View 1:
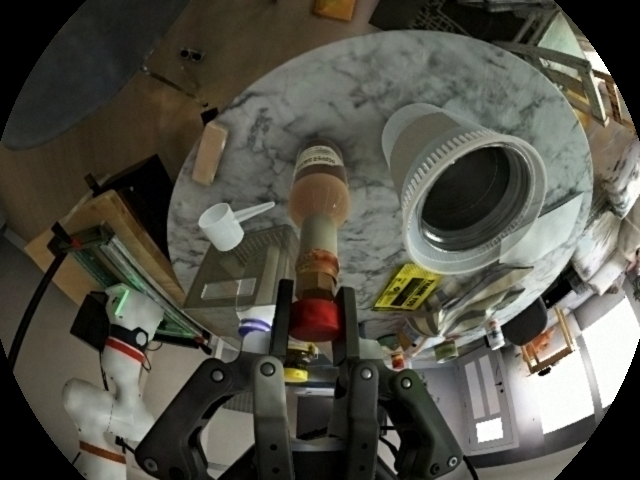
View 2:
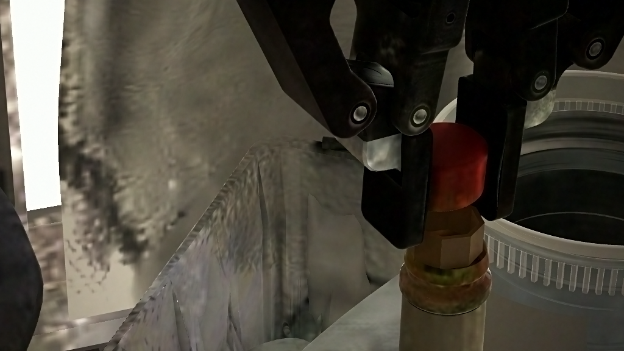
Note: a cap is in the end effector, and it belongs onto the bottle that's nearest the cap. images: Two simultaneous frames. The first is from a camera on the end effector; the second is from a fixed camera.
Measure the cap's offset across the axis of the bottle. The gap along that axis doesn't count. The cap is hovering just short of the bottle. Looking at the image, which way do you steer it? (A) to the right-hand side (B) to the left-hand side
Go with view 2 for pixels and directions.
A

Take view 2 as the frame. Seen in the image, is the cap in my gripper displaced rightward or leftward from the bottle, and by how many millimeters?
Leftward, 2 mm

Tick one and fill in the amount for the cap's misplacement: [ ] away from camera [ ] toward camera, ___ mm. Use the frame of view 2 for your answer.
Away from camera, 1 mm

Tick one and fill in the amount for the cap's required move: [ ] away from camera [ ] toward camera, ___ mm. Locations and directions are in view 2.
Toward camera, 1 mm

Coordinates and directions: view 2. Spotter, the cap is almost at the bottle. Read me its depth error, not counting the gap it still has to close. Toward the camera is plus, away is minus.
-1 mm
